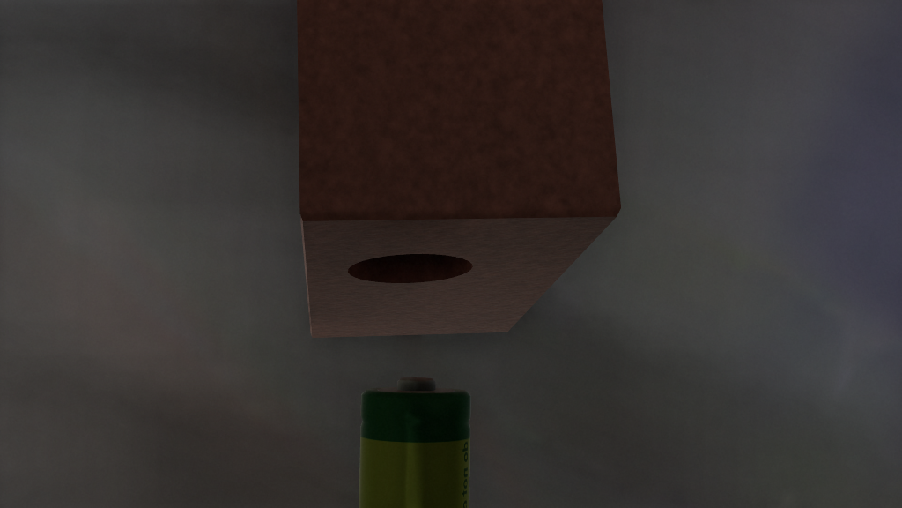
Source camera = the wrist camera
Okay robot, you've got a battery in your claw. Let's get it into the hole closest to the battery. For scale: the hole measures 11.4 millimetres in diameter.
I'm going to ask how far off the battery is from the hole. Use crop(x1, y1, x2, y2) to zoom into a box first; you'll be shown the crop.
crop(220, 98, 630, 508)
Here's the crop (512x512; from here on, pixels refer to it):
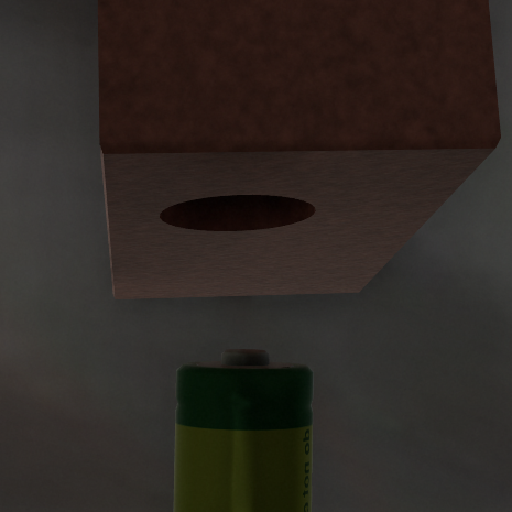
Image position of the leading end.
[245, 350]
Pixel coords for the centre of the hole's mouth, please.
[237, 214]
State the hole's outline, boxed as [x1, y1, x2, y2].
[159, 194, 315, 231]
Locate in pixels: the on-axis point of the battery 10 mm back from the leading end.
[242, 484]
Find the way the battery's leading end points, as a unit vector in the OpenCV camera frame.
[0.02, -1.00, 0.06]
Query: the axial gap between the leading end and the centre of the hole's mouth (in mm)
9.4 mm
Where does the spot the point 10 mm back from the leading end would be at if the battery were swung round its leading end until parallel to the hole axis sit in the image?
[250, 486]
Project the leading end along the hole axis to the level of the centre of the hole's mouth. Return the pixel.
[240, 228]
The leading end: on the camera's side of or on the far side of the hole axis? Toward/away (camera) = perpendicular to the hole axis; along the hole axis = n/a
Far side
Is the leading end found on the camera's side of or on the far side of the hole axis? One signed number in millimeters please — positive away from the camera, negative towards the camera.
4.8
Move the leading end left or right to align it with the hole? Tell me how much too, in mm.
Left, 0.2 mm
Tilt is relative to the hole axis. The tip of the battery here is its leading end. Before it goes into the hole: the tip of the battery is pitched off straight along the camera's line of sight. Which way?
Toward the lens
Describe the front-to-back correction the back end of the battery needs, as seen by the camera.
Leaning toward the camera
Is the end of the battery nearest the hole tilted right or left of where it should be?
right
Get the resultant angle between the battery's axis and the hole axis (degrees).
11°
